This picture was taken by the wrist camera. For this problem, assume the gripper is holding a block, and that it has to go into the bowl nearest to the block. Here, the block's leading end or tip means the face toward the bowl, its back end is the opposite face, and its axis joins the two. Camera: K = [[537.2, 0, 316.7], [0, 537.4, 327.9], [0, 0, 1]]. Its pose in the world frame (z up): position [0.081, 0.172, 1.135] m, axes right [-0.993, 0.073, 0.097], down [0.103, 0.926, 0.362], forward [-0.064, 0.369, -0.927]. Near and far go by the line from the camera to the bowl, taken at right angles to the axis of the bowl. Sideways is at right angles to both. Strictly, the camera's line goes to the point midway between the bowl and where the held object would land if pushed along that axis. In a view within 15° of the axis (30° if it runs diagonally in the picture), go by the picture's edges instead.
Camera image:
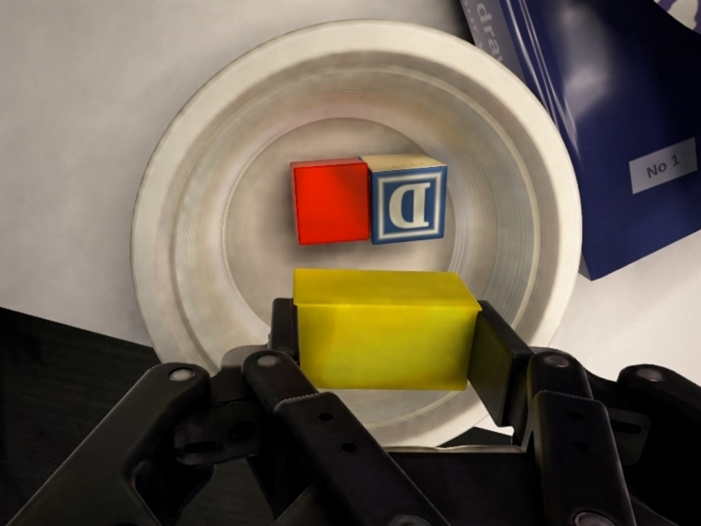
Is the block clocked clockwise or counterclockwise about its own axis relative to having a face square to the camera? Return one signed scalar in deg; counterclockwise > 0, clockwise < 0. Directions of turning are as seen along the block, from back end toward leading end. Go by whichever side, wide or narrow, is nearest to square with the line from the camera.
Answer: -19
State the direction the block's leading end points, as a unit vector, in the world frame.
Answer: [-0.07, -0.10, -0.99]
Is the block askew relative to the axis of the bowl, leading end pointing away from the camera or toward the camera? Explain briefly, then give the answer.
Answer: If it were straight, the block would be seen about 22° from end-on
It's seen about 26° from end-on
Its back end leans 26 - 22 = 4° away from the camera, so its leading end points toward the camera
Answer: Toward
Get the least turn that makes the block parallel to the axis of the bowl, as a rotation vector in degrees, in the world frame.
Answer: [6, -4, 0]
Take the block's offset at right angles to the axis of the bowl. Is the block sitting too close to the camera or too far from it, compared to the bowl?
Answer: Too far
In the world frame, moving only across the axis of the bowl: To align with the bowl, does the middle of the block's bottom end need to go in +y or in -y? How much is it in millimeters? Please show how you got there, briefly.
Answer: Move right ≈ 3.4 mm, along [-0.89, -0.46, 0.00]
Move away from the camera ≈ -10.3 mm, along [-0.46, 0.89, 0.00]
y: 3.4 × -0.46 + -10.3 × 0.89 = -10.7 mm
Answer: -y, 10.7 mm
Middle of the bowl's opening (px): x=363, y=275
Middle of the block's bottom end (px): x=371, y=308
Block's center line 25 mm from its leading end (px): x=382, y=343
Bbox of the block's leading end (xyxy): [291, 267, 456, 346]
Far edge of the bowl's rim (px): x=450, y=418
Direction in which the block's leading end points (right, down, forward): [-0.03, -0.46, 0.89]
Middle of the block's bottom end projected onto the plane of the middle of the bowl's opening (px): x=369, y=303
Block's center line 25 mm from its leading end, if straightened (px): x=387, y=335
